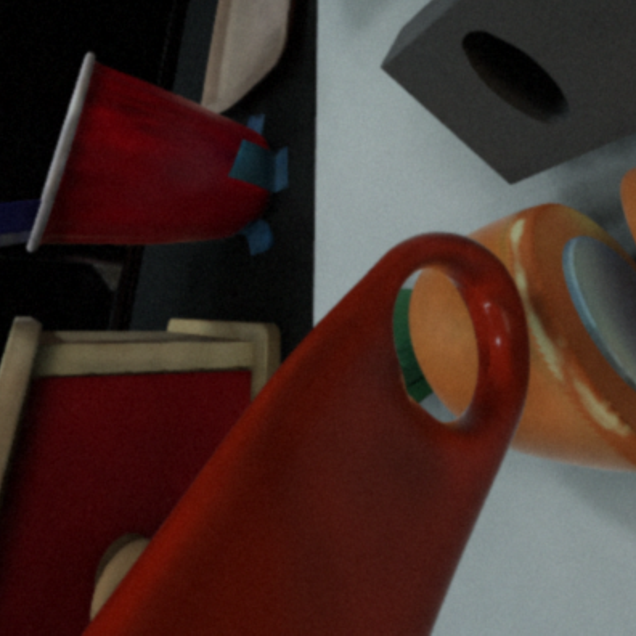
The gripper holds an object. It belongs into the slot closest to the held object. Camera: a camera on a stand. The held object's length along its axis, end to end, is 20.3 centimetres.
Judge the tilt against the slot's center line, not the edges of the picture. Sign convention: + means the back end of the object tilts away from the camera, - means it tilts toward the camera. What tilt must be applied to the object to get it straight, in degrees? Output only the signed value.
+7.4
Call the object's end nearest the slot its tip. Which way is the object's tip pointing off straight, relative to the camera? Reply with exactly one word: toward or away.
away
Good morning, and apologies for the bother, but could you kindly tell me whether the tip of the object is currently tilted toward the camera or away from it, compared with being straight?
Away
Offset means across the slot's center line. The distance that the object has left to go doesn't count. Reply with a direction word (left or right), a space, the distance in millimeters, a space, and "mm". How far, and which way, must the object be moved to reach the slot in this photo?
right 2.8 mm
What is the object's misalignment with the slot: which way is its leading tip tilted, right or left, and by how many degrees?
Right, 12.5 degrees
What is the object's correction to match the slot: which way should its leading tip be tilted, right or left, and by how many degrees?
Left, 12.5 degrees
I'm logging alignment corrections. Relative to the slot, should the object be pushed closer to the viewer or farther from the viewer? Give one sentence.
It should be pushed closer to the viewer.
